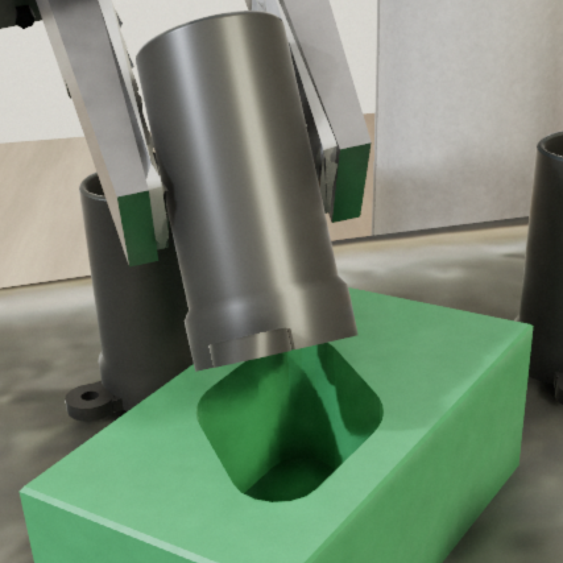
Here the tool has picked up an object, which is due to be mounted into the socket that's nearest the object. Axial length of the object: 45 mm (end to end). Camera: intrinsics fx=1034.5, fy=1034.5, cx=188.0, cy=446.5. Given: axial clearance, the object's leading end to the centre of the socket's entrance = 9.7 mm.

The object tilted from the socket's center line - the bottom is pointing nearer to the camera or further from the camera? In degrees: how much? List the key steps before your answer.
If it were straight, the object would be seen about 62° from end-on
It's seen about 90° from end-on
Its top leans 90 - 62 = 28° further from the camera, so its bottom points nearer to the camera
So: nearer, 28 degrees

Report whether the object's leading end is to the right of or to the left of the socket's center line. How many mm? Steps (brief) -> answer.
Bottom at [276, 353], socket at [288, 408]
Gap along the axis ≈ 9.7 mm
Pushed straight in, it lands at [278, 411]
Its miss has a component of 9.9 px to the left
Scale that way ≈ 6.75 px/mm
Offset = 9.9 / 6.75 = 1.5 mm
So: left, 1.5 mm

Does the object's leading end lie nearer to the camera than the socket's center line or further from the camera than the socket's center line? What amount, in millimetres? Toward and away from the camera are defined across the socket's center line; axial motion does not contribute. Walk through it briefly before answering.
Bottom at [276, 353], socket at [288, 408]
Gap along the axis ≈ 9.7 mm
Pushed straight in, it lands at [278, 411]
Its miss has a component of 2.1 px nearer to the camera
Scale that way ≈ 3.45 px/mm
Offset = 2.1 / 3.45 = 0.6 mm
So: nearer, 0.6 mm

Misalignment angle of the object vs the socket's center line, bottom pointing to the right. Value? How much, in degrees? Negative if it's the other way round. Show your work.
Bottom at [276, 353]
30 mm back along its center line: [231, 145]
If it were straight, that would be at [266, 145]
The difference has a component of 37.6 px to the left
At about 7.44 px/mm, that's 37.6 / 7.44 = 5.1 mm
Its top leans asin(5.1 / 30) = 10° that way, so its bottom points to the right
So: 10

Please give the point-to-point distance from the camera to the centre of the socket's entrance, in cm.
15.5 cm

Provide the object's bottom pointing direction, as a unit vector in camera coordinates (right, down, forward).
[0.22, 0.97, 0.07]

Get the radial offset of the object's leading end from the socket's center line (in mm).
1.6 mm
